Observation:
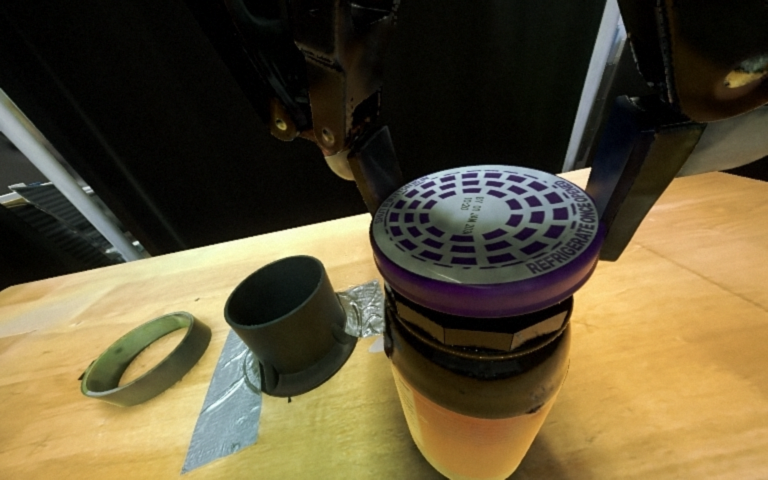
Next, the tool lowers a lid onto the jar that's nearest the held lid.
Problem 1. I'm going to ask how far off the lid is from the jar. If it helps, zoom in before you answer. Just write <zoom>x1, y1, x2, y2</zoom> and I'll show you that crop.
<zoom>300, 130, 630, 460</zoom>
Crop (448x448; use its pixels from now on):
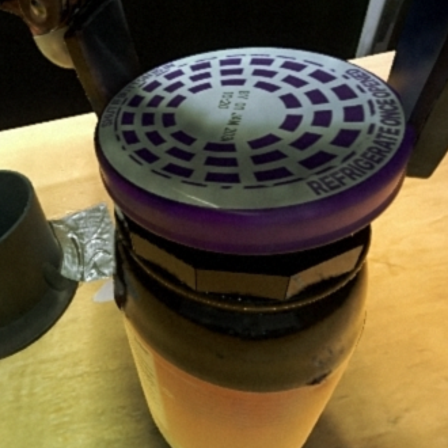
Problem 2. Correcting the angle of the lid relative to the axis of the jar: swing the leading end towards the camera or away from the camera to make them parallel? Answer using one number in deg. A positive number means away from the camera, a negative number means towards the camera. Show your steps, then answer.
If it were straight, the lid would be seen about 57° from end-on
It's seen about 52° from end-on
Its top leans 57 - 52 = 5° towards the camera, so its leading end points away from the camera
=> -5
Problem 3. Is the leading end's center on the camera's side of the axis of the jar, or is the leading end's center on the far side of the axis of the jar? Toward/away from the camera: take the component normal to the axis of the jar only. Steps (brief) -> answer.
Leading end at (227, 137), jar at (227, 168)
Gap along the axis ≈ 6.7 mm
Pushed straight on, it lands at (226, 158)
Its miss has a component of 10.3 px away from the camera
Scale that way ≈ 2.36 px/mm
Offset = 10.3 / 2.36 = 4.4 mm
=> far side
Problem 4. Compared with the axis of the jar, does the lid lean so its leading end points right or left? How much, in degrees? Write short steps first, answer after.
Leading end at (227, 137)
10 mm back along its center line: (227, 103)
If it were straight, that would be at (229, 101)
The difference has a component of 1.7 px left
At about 4.57 px/mm, that's 1.7 / 4.57 = 0.4 mm
Its top leans asin(0.4 / 10) = 2° that way, so its leading end points right
=> 2 degrees right
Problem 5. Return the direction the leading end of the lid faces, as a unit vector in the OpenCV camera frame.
[0.23, 0.76, 0.60]
